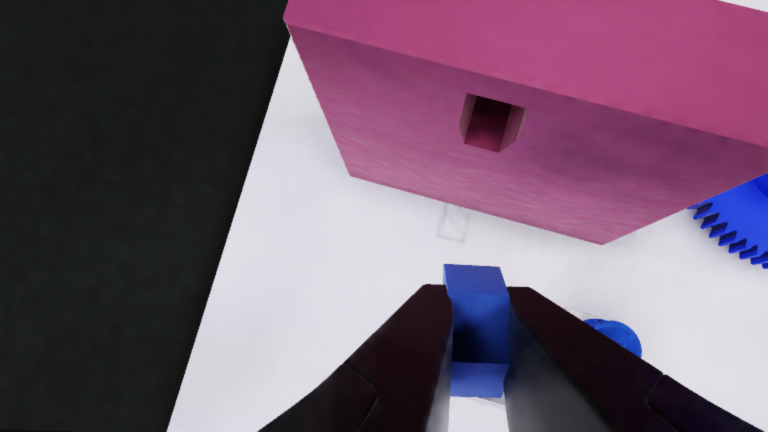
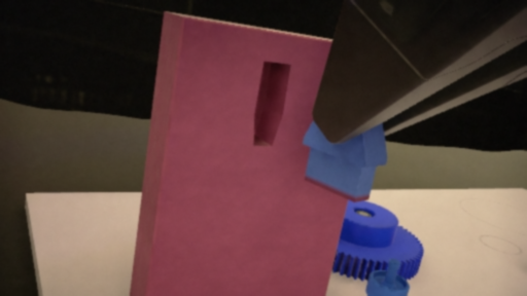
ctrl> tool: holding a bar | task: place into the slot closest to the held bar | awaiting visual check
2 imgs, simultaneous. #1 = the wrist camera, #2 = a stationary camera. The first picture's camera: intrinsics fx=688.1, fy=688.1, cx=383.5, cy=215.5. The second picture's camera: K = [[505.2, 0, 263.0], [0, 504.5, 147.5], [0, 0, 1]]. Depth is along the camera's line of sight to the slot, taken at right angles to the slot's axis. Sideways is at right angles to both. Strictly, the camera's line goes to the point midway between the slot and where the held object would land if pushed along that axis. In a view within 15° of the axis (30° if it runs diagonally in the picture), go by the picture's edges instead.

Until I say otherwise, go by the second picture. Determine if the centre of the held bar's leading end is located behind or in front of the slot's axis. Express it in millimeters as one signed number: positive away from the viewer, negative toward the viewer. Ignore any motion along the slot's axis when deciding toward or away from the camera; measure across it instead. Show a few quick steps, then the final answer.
The second picture: leading end at (315, 133), slot at (270, 105)
The first picture: leading end at (472, 263), slot at (489, 127)
Let g be the gap along the axis, d the offset away from the second picture's camera, and s the offset downward in the second picture
s ≈ 1.3 mm
In the second picture it looks 14.9 mm out along the axis: 0.52 g + 0.86 d - 0.01 s = 14.9
In the first picture it looks 22.2 mm out along the axis: 0.95 g + 0.11 d + 0.28 s = 22.2
Solving: g = 22.6 mm, d = 3.7 mm
Answer: +3.7

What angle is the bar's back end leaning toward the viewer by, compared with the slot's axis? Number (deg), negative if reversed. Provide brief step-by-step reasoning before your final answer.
If it were straight, the bar would be seen about 37° from end-on
It's seen about 51° from end-on
Its back end leans 51 - 37 = 14° away from the viewer, so its leading end points toward the viewer
Answer: -14

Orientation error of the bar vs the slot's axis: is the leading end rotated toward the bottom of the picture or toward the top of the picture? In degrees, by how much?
Down, 7°

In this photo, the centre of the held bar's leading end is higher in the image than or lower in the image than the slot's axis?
Lower

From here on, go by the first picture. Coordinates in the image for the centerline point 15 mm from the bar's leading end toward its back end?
(472, 356)

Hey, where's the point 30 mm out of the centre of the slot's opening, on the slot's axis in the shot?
(441, 302)

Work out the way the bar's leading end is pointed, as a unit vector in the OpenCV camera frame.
[0.02, -0.98, 0.19]

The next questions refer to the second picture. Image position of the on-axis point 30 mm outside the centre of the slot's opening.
(322, 132)

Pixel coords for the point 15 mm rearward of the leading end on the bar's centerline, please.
(357, 148)

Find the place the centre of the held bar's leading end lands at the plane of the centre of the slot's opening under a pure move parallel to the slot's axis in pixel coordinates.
(277, 113)

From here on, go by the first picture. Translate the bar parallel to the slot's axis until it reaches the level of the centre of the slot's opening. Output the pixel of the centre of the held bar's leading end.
(506, 136)

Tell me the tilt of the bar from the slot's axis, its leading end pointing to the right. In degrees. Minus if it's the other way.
-15

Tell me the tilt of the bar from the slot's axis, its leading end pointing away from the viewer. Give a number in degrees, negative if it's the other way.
+1

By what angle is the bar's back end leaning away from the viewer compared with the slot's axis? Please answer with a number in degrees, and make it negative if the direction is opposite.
-1

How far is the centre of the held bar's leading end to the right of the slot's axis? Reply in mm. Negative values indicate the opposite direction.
+3.1
